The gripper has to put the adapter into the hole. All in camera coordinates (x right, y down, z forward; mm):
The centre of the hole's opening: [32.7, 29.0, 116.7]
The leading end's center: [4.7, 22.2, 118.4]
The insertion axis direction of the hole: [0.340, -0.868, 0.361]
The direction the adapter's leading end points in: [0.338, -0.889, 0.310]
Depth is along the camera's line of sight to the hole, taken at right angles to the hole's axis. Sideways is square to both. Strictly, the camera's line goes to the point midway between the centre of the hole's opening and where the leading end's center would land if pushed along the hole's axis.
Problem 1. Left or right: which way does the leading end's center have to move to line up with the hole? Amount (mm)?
right, 28.5 mm
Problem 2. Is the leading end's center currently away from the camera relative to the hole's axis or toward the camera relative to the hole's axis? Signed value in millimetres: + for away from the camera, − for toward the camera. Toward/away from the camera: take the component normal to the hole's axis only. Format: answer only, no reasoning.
-3.5
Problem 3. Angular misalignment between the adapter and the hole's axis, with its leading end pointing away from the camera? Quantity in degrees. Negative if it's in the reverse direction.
-3
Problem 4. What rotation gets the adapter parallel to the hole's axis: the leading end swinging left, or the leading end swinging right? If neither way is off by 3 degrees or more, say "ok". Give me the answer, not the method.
ok
